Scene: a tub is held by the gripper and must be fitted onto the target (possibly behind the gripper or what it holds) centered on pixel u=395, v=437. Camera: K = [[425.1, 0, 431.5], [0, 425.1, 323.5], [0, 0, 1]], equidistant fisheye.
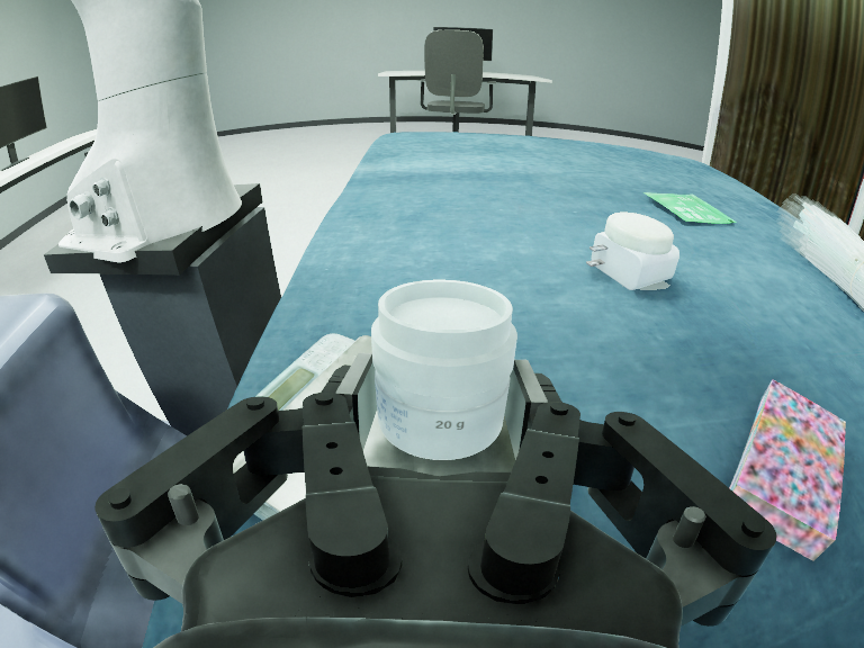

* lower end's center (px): (440, 420)
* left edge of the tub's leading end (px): (379, 420)
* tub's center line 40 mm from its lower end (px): (444, 327)
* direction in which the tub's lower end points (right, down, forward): [-0.03, 0.90, 0.43]
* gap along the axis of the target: 7.0 mm
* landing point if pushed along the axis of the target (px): (439, 431)
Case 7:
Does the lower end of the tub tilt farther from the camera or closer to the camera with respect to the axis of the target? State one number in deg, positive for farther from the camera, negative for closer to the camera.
-10
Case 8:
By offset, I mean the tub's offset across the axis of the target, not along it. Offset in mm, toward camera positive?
-2.6 mm
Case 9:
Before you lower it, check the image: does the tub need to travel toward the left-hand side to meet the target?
Yes
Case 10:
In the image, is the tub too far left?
No
